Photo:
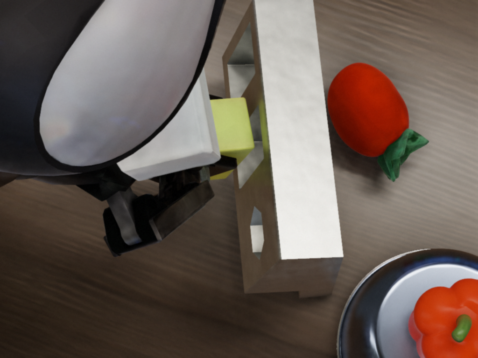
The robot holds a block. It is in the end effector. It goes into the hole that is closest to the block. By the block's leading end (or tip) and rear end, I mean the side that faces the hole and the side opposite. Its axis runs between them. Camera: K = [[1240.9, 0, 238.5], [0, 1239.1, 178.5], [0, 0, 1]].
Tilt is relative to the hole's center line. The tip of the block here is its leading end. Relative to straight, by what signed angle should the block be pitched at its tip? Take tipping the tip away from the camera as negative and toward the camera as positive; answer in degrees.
+4°
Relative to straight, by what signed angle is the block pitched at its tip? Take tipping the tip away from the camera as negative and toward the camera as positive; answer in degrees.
-4°
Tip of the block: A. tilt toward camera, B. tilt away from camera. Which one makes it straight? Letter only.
A
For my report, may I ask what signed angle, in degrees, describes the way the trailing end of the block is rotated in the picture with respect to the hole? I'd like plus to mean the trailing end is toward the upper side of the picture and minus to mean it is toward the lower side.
-4°
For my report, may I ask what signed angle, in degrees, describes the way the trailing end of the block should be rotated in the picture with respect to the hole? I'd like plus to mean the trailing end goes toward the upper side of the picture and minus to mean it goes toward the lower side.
+4°
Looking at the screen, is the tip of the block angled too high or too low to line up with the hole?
Too high
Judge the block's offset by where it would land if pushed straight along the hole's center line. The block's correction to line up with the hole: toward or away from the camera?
Toward
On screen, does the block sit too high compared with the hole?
Yes
